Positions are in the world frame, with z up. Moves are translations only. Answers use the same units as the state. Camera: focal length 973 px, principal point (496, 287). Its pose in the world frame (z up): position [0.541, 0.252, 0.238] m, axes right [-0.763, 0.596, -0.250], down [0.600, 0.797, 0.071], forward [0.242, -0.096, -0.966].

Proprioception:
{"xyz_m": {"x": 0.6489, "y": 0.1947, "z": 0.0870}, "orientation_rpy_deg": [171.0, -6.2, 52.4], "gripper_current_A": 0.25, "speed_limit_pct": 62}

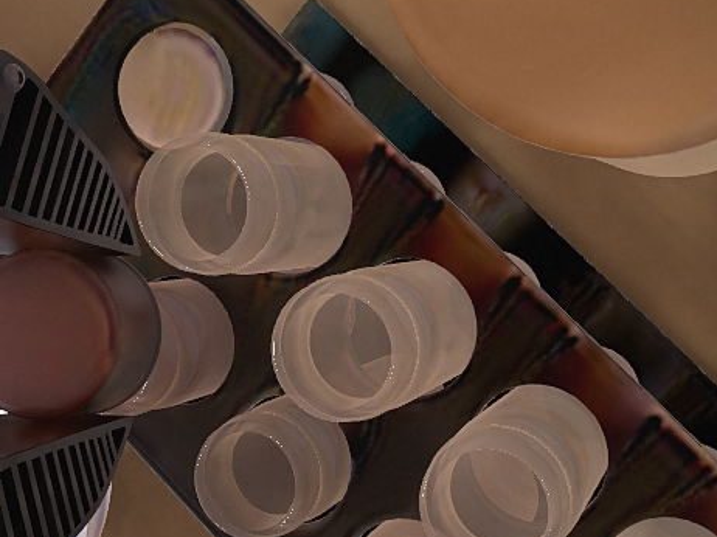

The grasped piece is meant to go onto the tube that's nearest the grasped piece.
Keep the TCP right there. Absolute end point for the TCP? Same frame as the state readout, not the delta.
{"x": 0.6489, "y": 0.1947, "z": 0.0870}
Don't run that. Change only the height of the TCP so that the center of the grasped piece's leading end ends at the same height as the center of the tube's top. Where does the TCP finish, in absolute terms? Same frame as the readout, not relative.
{"x": 0.6489, "y": 0.1947, "z": 0.0668}
